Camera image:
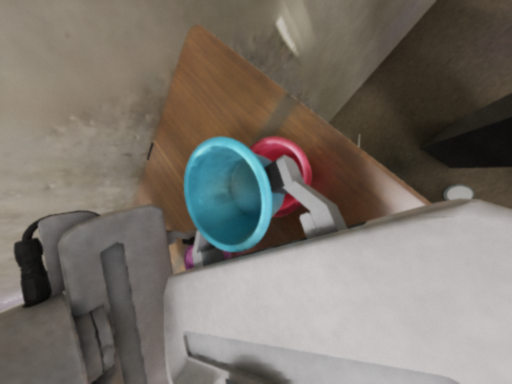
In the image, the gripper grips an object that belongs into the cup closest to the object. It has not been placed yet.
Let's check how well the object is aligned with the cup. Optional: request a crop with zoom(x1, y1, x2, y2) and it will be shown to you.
zoom(200, 120, 340, 260)
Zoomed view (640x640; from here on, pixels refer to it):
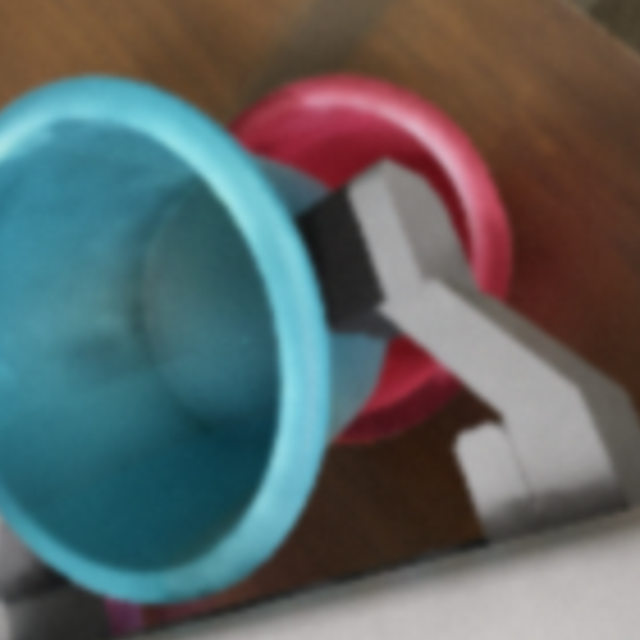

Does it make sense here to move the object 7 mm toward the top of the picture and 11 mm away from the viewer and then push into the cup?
No. That move goes the wrong way. Swing the object's back end 2° toward the top of the picture, pivoting on its leading end. Shift the object 7 mm toward the top of the picture and 11 mm toward the viewer. Then push it straight in.
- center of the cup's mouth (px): (316, 265)
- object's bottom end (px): (255, 309)
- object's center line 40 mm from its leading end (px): (111, 346)
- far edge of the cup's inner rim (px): (193, 283)
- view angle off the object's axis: 33°
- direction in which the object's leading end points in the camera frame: [0.53, -0.16, 0.83]
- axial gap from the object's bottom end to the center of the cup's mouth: 6 mm
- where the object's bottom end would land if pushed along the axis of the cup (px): (272, 306)
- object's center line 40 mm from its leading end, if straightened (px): (109, 335)
